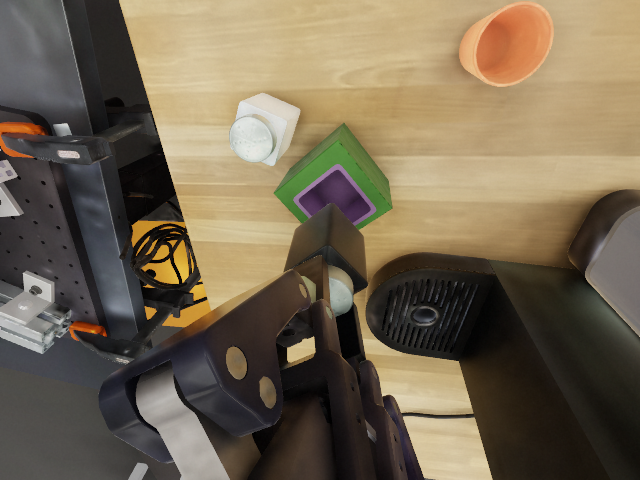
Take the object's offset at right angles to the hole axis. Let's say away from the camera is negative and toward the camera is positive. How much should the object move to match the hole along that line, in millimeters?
+8.4 mm
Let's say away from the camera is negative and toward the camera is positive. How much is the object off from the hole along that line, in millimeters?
-8.4 mm
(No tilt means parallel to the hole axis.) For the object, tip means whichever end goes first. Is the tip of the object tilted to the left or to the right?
The tip is tilted to the left.
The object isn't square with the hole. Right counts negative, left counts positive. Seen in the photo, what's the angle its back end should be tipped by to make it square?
4°
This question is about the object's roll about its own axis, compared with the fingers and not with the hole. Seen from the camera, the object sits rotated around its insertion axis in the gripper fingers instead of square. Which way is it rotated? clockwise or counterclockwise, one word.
counterclockwise
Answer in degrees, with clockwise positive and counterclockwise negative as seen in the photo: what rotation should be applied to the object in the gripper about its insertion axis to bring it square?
+11°
